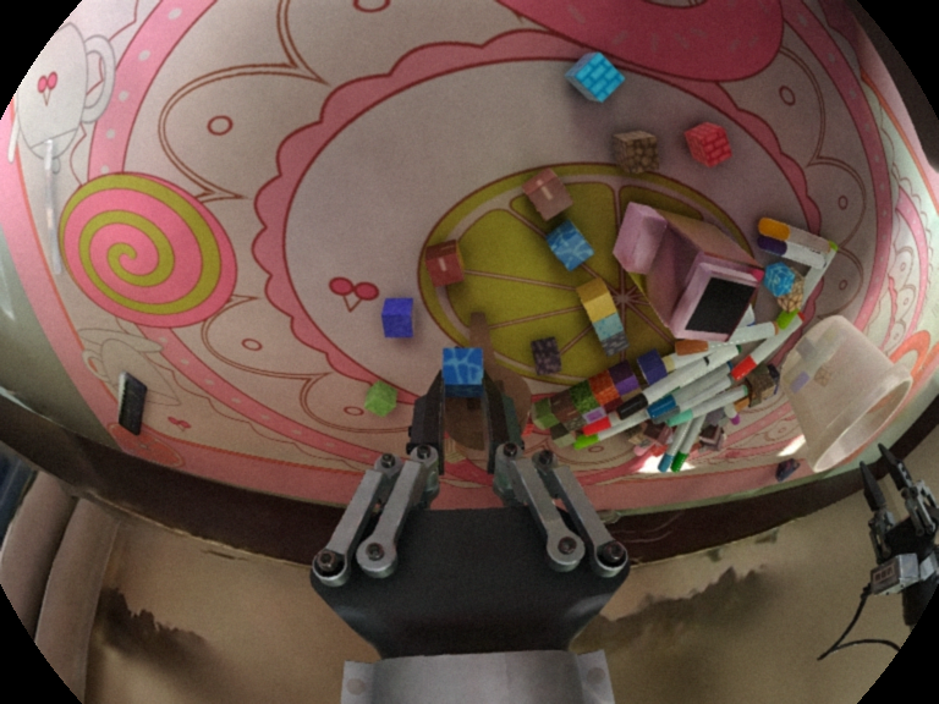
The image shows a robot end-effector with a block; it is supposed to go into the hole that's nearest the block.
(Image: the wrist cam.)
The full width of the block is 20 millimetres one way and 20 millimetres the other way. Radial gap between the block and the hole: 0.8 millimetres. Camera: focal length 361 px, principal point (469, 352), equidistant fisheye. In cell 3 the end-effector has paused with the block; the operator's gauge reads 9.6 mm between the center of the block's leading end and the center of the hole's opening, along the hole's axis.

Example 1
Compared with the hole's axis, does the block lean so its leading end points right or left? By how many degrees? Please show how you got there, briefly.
Leading end at (462, 380)
20 mm back along its center line: (462, 365)
If it were straight, that would be at (462, 353)
The difference has a component of 1.3 px right
At about 2.01 px/mm, that's 1.3 / 2.01 = 0.6 mm
Its rear end leans asin(0.6 / 20) = 2° that way, so its leading end points left
Answer: left, 2 degrees
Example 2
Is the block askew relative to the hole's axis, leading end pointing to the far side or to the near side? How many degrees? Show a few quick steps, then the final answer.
If it were straight, the block would be seen about 43° from end-on
It's seen about 21° from end-on
Its rear end leans 43 - 21 = 22° to the near side, so its leading end points to the far side
Answer: far side, 22 degrees
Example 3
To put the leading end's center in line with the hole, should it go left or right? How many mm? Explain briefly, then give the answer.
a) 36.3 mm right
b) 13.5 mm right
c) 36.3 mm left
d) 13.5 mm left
Leading end at (462, 380), hole at (485, 394)
Gap along the axis ≈ 9.6 mm
Pushed straight in, it lands at (461, 391)
Its miss has a component of 24.1 px left
Scale that way ≈ 1.79 px/mm
Offset = 24.1 / 1.79 = 13.5 mm
Answer: b
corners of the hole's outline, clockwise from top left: (465, 380), (502, 380), (507, 409), (467, 410)
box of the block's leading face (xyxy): [443, 363, 480, 397]
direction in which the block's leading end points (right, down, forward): [-0.04, 0.43, 0.90]
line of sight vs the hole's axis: 41 degrees
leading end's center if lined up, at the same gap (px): (486, 383)
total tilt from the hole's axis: 21 degrees
